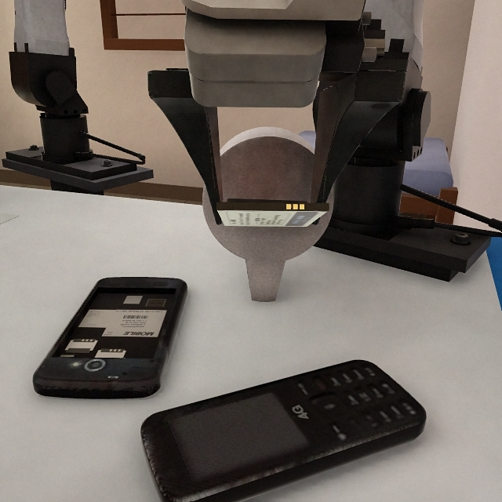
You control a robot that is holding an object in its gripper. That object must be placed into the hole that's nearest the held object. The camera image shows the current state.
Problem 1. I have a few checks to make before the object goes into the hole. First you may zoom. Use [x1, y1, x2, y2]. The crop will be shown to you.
[200, 180, 380, 360]
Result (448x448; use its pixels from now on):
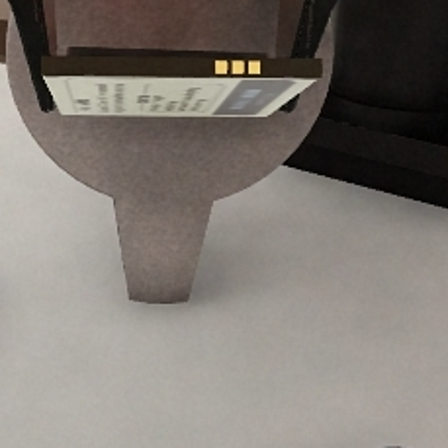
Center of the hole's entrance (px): [169, 58]
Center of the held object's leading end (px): [164, 108]
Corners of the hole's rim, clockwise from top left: [65, 46], [273, 53], [272, 69], [65, 63]
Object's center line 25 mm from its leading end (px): [168, 99]
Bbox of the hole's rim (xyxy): [65, 46, 273, 69]
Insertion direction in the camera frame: [0.02, -0.38, 0.93]
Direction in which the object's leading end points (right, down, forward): [-0.01, 0.04, 1.00]
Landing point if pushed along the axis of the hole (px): [164, 95]
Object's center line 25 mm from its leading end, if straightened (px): [165, 141]
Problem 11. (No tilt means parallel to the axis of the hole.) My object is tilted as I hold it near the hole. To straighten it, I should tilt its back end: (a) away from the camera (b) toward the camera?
a
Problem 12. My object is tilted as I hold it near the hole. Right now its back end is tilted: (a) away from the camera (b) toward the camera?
b
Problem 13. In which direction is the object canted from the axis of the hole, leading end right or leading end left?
Left
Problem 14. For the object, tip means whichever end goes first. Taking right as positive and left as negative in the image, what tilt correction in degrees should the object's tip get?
3°
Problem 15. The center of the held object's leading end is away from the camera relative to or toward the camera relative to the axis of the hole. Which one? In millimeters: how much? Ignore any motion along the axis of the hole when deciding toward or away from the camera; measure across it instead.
10.4 mm away
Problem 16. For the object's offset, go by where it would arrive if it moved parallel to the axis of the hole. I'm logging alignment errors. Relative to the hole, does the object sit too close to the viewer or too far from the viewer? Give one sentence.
It sits too far from the viewer.
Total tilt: 24°
